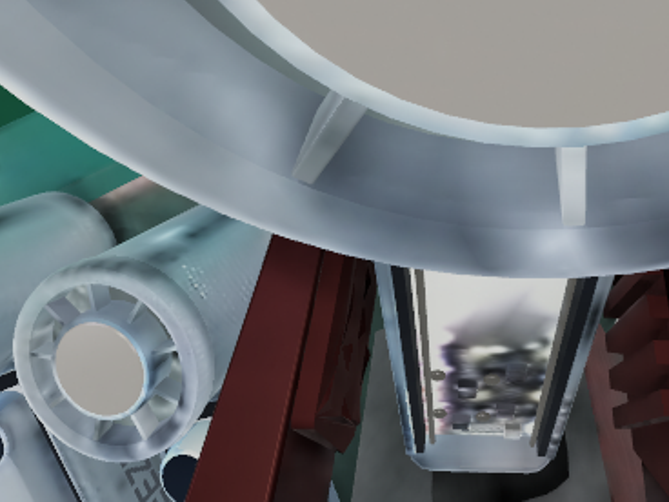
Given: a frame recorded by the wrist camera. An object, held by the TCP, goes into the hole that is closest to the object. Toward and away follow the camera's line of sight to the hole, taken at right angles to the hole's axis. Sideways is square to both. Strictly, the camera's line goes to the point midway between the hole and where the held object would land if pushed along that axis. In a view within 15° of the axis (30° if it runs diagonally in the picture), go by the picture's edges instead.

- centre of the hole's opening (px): [494, 416]
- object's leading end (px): [481, 384]
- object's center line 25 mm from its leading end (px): [485, 329]
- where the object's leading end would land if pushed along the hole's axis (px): [496, 401]
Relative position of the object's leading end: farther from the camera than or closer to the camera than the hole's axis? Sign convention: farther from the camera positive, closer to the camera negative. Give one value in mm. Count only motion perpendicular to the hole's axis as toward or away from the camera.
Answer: 2
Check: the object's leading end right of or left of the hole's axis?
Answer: right
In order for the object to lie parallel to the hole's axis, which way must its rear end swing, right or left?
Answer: left
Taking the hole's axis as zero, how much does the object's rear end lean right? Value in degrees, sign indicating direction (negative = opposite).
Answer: 15.8
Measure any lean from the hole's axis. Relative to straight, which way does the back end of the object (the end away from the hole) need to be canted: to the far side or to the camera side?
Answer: Far side
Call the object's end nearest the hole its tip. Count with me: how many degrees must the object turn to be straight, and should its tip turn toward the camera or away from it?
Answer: 23.4 degrees, toward the camera.
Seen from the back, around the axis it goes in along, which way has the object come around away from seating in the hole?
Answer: Clockwise
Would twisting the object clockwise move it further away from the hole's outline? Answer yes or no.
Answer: Yes
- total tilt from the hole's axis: 28.0 deg
